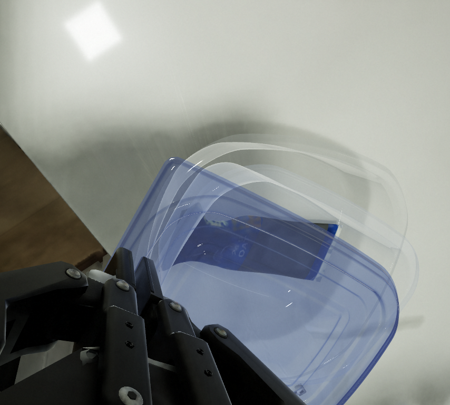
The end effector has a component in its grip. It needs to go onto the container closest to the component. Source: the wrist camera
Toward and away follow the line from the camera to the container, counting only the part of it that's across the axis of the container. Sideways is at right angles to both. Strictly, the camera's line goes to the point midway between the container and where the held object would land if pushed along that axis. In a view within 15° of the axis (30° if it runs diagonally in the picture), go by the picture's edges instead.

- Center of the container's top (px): [291, 292]
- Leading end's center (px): [249, 321]
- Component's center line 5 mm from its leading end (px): [252, 327]
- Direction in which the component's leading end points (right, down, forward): [-0.13, -0.31, 0.94]
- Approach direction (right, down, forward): [-0.19, -0.38, 0.90]
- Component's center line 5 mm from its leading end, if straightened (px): [253, 327]
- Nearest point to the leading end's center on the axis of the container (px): [300, 304]
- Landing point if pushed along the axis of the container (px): [243, 309]
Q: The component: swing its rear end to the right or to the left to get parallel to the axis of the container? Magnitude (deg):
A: 1° right
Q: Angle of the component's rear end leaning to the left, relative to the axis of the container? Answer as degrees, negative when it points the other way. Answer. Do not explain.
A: 1
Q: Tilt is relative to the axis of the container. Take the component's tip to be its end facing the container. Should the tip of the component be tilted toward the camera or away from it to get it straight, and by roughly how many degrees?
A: Toward the camera, 6°
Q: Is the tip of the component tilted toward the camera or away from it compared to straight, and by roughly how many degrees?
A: Away from the camera, 6°
